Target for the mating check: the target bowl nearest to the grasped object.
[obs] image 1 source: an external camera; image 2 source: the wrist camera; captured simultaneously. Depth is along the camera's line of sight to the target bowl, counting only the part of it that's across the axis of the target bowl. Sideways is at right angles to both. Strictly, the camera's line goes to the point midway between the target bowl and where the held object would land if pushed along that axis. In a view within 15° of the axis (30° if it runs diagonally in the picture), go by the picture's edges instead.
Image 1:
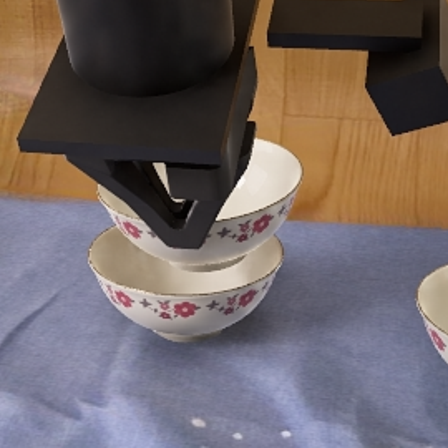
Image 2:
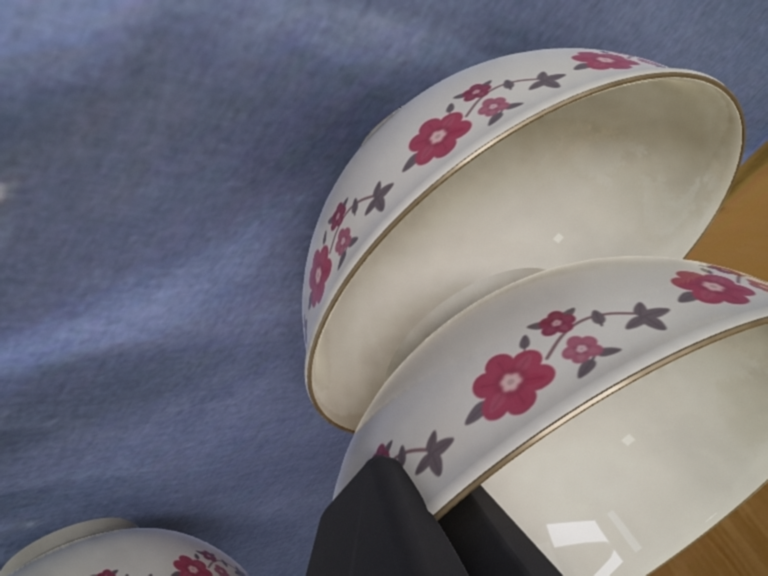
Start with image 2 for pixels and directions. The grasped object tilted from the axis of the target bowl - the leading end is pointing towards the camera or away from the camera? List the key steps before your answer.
If it were straight, the grasped object would be seen about 67° from end-on
It's seen about 61° from end-on
Its back end leans 67 - 61 = 6° towards the camera, so its leading end points away from the camera
So: Away
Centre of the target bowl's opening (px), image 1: [185, 249]
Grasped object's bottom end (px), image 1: [206, 250]
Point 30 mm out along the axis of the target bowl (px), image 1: [184, 189]
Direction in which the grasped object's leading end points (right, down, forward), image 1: [0.09, 0.93, 0.36]
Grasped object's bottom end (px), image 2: [479, 347]
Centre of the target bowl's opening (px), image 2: [534, 285]
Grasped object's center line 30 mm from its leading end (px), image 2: [577, 485]
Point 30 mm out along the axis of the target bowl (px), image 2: [638, 418]
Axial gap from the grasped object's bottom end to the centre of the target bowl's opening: 4.6 mm
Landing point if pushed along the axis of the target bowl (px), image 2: [466, 328]
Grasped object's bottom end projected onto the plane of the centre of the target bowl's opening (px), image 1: [206, 259]
